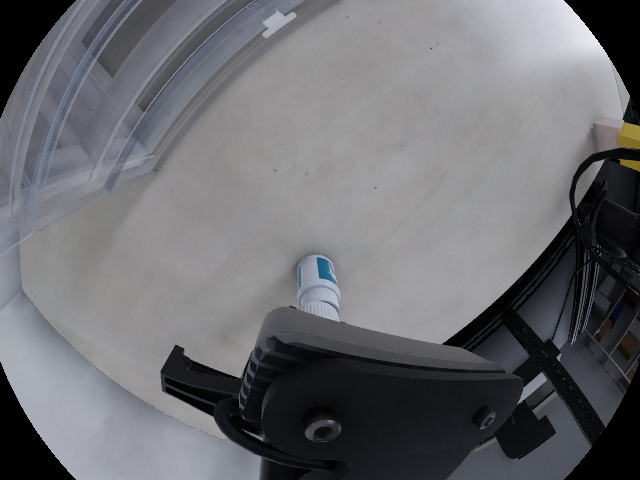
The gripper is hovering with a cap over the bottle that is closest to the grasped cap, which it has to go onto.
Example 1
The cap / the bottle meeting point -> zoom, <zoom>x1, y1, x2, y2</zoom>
<zoom>260, 260, 360, 360</zoom>
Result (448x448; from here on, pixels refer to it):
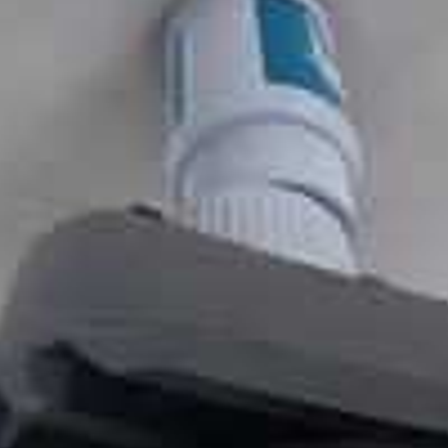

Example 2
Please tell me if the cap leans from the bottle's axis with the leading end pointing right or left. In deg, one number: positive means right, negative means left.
0

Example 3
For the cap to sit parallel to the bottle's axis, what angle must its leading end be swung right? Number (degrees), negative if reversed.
0

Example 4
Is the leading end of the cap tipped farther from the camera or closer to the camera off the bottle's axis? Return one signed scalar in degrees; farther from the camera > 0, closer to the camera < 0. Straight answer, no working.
+3

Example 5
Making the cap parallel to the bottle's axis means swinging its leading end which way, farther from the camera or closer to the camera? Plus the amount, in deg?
3° closer

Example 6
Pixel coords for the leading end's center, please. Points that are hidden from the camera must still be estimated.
[249, 262]

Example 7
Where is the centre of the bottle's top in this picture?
[272, 246]

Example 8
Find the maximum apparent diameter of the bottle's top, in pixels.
175

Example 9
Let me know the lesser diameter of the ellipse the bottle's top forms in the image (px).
125

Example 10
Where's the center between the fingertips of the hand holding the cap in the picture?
[244, 283]

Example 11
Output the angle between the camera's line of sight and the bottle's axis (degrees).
43

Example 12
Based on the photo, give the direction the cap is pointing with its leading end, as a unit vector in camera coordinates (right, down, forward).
[-0.07, -0.37, 0.93]

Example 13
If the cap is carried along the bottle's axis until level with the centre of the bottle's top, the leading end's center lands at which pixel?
[249, 257]
